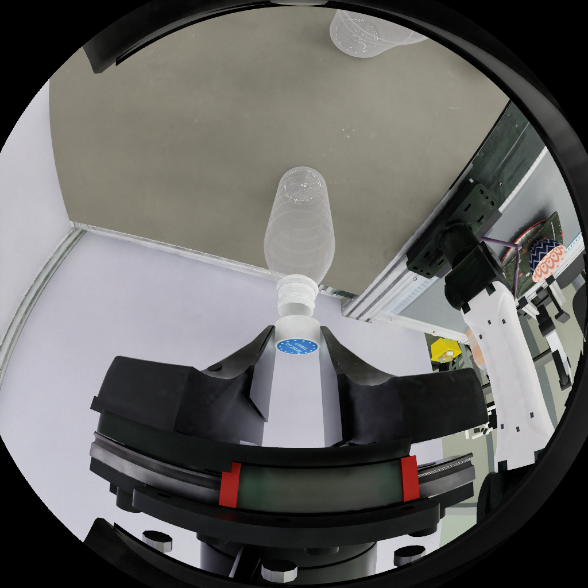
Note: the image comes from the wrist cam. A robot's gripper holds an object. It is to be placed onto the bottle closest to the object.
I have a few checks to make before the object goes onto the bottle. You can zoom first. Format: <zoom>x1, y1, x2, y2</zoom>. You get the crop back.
<zoom>260, 280, 360, 380</zoom>
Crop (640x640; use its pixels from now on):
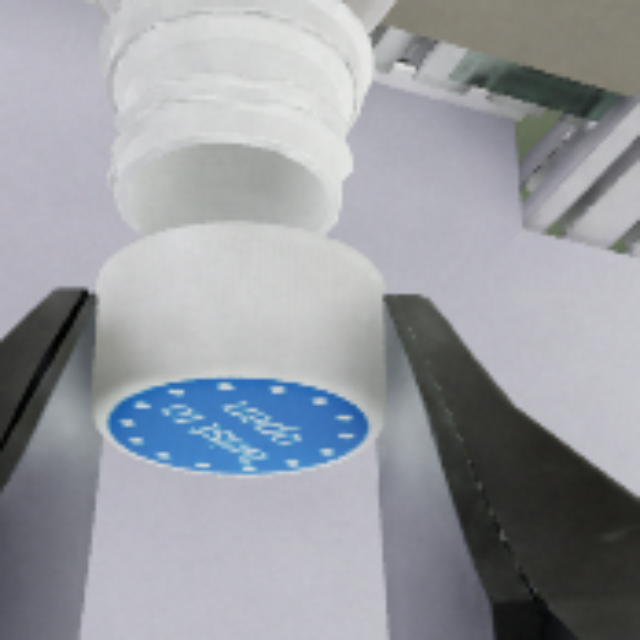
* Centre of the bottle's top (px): (227, 204)
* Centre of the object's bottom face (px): (240, 293)
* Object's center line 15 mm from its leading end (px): (238, 425)
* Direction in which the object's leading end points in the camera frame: [0.03, -0.81, 0.58]
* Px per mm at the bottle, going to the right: 9.1
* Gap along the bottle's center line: 11.1 mm
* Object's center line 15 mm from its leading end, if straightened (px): (233, 422)
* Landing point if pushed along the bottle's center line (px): (245, 206)
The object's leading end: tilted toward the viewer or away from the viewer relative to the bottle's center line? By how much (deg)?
Toward, 3°
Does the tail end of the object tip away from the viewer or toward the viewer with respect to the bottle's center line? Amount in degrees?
Away, 3°
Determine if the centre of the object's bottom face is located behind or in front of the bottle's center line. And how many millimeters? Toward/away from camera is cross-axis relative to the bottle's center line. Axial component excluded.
Behind, 0.1 mm
